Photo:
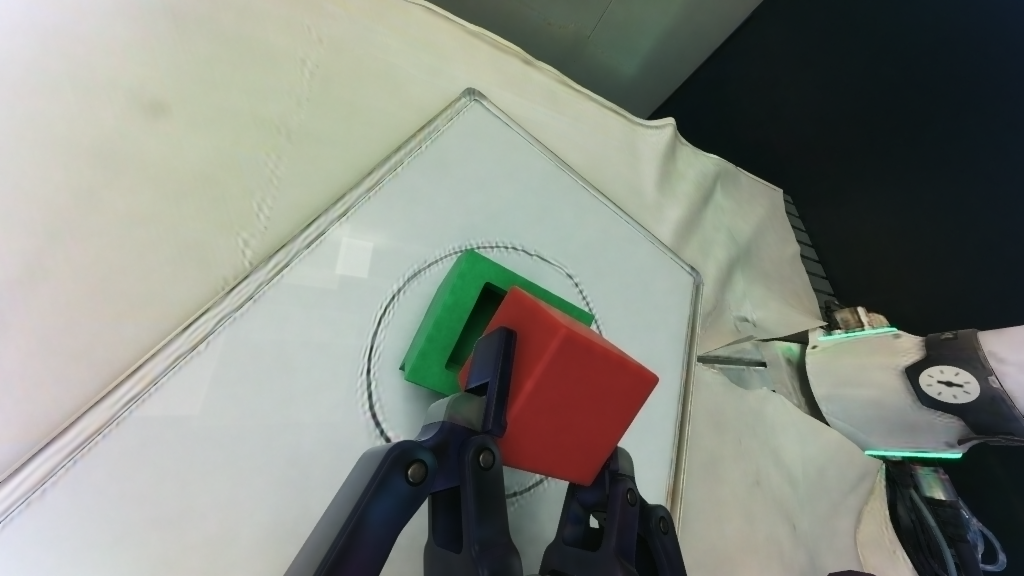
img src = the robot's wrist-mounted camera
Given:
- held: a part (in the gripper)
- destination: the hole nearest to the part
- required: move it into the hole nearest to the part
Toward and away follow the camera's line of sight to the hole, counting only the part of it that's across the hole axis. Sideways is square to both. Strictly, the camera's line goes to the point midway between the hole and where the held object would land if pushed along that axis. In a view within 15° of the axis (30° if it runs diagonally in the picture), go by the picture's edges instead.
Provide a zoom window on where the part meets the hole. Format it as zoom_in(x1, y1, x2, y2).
zoom_in(350, 260, 620, 530)
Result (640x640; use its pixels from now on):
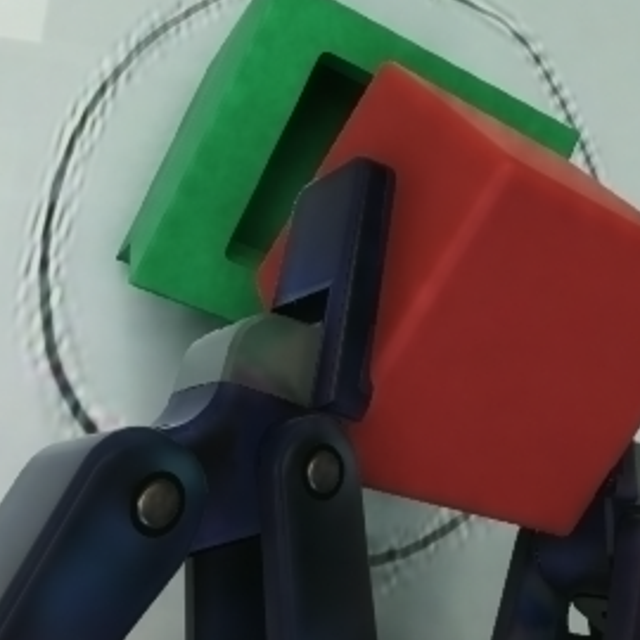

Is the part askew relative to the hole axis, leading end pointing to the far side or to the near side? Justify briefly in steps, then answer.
Leading end at [416, 214]
50 mm back along its center line: [543, 373]
If it were straight, that would be at [545, 282]
The difference has a component of 44.8 px to the far side
At about 6.02 px/mm, that's 44.8 / 6.02 = 7.4 mm
Its rear end leans asin(7.4 / 50) = 9° that way, so its leading end points to the near side
=> near side

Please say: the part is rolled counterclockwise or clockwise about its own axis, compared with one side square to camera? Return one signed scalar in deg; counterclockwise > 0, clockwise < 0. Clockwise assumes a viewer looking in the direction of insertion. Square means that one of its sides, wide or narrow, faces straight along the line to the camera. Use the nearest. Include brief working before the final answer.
Across its leading end, its midline runs from [354, 314] to [480, 110]
Square to the camera, that would run from [320, 292] to [510, 137]
So it's rolled about 23° counterclockwise
=> 23

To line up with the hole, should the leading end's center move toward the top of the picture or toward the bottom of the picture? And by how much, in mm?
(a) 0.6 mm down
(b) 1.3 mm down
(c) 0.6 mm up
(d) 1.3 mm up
b

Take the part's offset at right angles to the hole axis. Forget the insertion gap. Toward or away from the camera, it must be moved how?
Toward the camera

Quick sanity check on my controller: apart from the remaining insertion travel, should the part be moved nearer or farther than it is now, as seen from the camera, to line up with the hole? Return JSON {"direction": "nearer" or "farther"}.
{"direction": "nearer"}

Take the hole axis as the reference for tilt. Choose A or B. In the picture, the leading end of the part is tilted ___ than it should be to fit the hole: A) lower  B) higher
B

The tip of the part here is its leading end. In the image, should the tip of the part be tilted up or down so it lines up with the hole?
down
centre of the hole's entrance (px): [370, 195]
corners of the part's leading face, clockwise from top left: [383, 55], [565, 157], [445, 348], [250, 276]
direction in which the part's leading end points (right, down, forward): [-0.32, -0.27, 0.91]
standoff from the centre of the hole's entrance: 25.4 mm
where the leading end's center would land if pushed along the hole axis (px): [378, 193]
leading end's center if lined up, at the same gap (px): [407, 216]
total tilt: 16°
